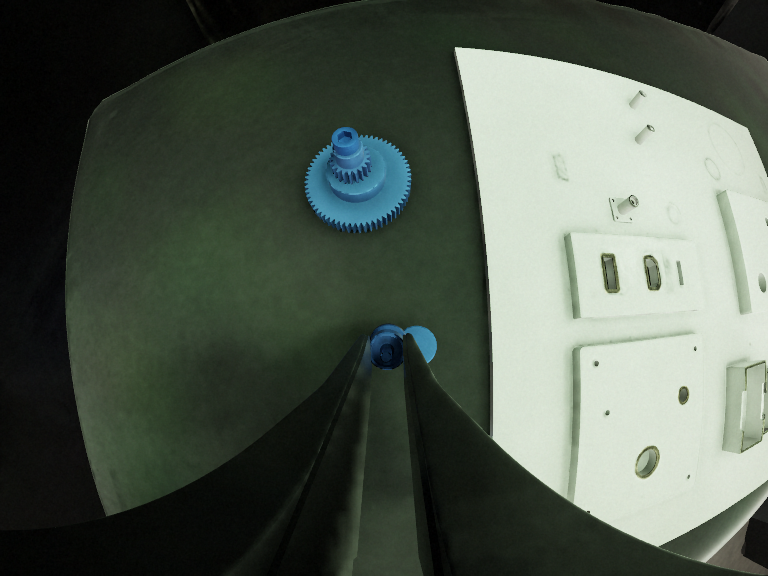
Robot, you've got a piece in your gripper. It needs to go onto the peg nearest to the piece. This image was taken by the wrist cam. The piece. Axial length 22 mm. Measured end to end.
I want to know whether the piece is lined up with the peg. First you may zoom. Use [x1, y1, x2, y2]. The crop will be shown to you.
[310, 260, 480, 430]
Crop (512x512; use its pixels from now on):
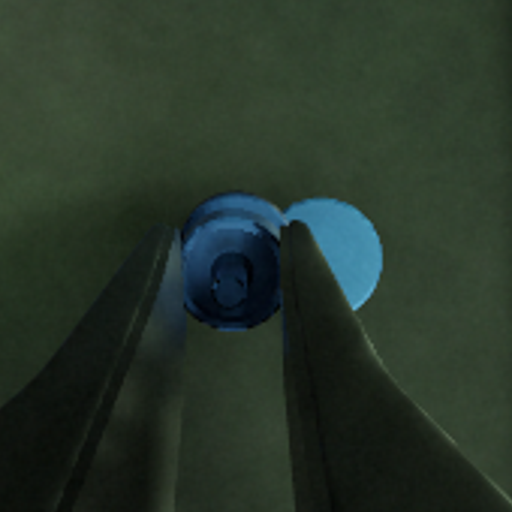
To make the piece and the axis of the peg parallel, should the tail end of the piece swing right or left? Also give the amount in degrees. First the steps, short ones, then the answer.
Leading end at x=236, y=246
20 mm back along its center line: x=229, y=287
If it were straight, that would be at x=233, y=239
The difference has a component of 3.4 px left
At about 9.41 px/mm, that's 3.4 / 9.41 = 0.4 mm
Its tail end leans asin(0.4 / 20) = 1° that way, so its leading end points right
Answer: Right, 1 deg
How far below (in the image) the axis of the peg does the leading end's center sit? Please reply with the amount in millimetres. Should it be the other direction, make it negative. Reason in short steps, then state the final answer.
Leading end at x=236, y=246, peg at x=320, y=258
Gap along the axis ≈ 3.2 mm
Pushed straight on, it lands at x=236, y=247
Its miss has a component of 12.5 px toward the top of the picture
Scale that way ≈ 7.74 px/mm
Offset = 12.5 / 7.74 = 1.6 mm
Answer: -1.6
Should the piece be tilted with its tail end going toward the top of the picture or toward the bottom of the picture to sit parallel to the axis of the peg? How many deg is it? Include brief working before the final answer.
Leading end at x=236, y=246
20 mm back along its center line: x=229, y=287
If it were straight, that would be at x=233, y=239
The difference has a component of 48.7 px toward the bottom of the picture
At about 9.36 px/mm, that's 48.7 / 9.36 = 5.2 mm
Its tail end leans asin(5.2 / 20) = 15° that way, so its leading end points toward the top of the picture
Answer: Up, 15 deg
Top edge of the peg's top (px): x=320, y=196
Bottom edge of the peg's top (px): x=321, y=321
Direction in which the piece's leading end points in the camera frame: [0.05, -0.07, 1.00]
